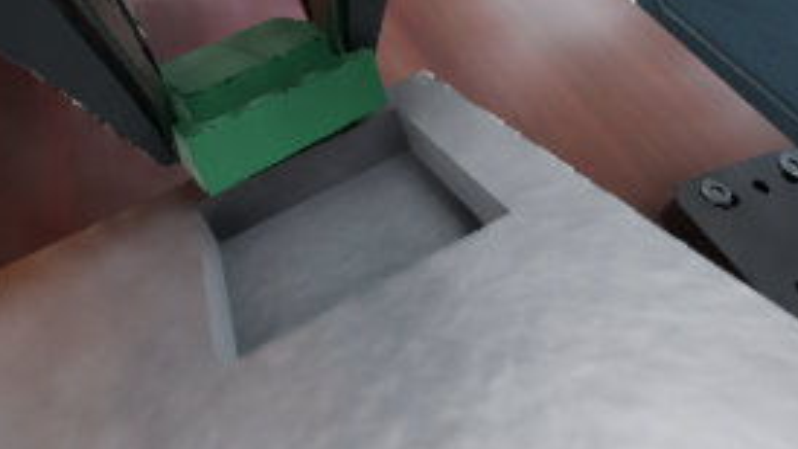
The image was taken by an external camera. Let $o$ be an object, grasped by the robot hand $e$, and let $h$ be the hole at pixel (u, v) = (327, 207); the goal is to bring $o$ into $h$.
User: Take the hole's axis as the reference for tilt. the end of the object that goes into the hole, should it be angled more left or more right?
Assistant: right

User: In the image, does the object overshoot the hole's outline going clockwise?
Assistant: No.

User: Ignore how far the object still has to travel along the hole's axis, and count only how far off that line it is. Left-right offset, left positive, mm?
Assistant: 2.9 mm

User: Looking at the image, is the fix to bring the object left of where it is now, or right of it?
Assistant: The fix is to bring it right.

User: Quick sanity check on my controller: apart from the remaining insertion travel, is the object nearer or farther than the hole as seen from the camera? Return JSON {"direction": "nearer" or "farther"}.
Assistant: {"direction": "farther"}

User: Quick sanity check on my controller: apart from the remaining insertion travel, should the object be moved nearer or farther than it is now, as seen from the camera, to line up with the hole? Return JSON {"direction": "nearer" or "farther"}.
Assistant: {"direction": "nearer"}

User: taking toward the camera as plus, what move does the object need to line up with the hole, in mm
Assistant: +26.6 mm

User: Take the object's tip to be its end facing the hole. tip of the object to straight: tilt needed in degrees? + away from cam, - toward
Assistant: +2°

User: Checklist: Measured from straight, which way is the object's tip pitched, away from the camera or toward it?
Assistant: The tip is pitched 2° toward the camera.

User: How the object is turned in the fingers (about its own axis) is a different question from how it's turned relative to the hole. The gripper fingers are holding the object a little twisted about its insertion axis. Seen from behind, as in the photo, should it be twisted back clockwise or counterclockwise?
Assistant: Clockwise

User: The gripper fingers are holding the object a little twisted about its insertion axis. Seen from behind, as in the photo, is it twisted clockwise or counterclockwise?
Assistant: Counterclockwise

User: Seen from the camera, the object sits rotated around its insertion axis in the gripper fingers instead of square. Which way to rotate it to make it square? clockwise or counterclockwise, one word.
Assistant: clockwise
